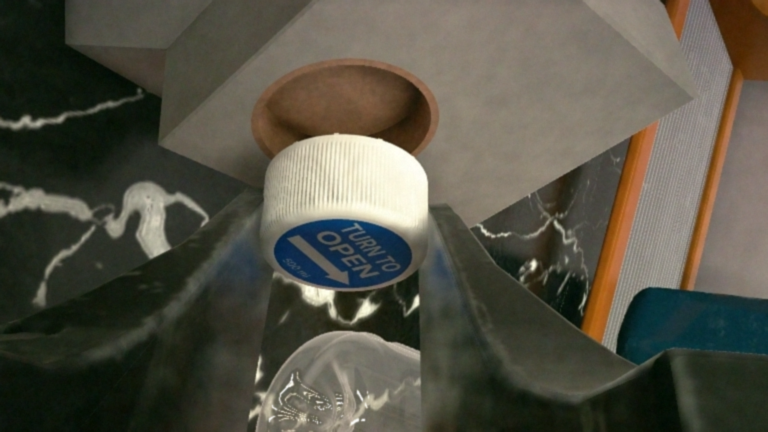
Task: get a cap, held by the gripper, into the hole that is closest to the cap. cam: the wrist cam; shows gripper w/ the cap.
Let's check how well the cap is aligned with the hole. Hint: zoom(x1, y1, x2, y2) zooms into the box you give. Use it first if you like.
zoom(210, 0, 550, 340)
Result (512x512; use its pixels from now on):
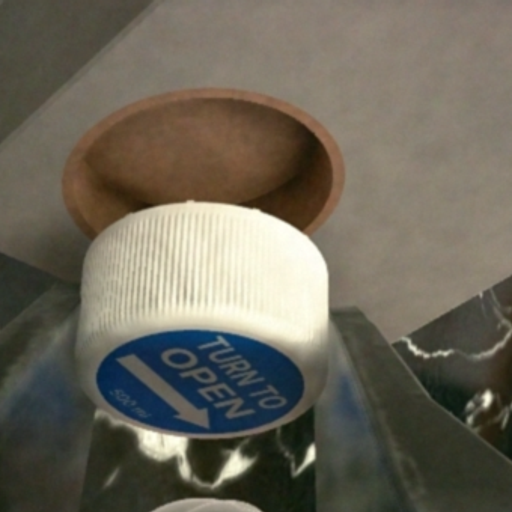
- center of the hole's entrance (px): (204, 188)
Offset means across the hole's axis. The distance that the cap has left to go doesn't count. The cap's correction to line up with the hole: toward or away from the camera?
Toward
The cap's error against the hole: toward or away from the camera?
Away
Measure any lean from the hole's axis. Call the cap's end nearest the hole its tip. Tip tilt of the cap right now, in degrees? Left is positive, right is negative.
-5.7°
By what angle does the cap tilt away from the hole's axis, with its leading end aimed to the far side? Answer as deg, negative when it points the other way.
-0.2
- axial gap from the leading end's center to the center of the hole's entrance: 6.4 mm
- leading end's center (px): (206, 276)
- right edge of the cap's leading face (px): (327, 277)
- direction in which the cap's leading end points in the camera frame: [0.02, -0.84, 0.54]
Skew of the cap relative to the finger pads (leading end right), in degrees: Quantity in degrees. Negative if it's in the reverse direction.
-1.4
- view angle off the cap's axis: 54.9°
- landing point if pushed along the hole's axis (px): (203, 235)
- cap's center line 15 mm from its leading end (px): (200, 380)
